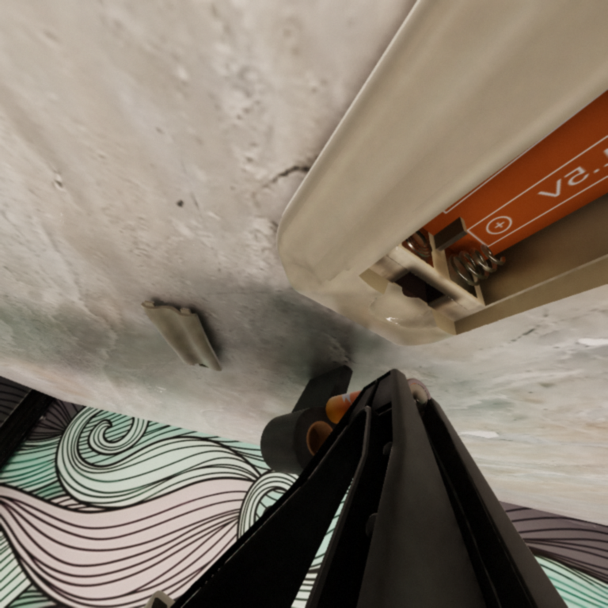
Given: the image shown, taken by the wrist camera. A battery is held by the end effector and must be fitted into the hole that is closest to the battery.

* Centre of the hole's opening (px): [321, 439]
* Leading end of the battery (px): [336, 409]
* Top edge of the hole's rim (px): [318, 423]
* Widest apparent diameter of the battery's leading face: 28 px
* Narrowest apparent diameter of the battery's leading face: 22 px
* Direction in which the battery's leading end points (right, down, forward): [-0.41, 0.41, 0.82]
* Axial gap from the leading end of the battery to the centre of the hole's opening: 1.0 mm
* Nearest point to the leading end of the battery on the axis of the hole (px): [322, 439]
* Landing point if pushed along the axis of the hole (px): [334, 410]
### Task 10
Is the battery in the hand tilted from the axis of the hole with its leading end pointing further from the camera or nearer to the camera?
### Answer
Further
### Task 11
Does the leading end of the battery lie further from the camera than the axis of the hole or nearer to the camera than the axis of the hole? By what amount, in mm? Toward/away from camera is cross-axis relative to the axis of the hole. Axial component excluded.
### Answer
8.5 mm further
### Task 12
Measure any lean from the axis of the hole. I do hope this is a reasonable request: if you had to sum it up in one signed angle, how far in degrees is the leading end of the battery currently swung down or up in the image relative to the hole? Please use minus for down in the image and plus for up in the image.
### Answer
+2°
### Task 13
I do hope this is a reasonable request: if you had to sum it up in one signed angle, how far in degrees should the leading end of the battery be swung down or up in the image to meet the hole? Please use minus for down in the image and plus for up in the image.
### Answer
-2°
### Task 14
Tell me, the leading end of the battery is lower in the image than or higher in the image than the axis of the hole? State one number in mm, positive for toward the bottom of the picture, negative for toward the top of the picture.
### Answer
-9.5
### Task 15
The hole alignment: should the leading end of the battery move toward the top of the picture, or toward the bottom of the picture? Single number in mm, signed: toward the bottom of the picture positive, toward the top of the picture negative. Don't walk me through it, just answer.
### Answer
9.5
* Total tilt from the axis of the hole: 6°
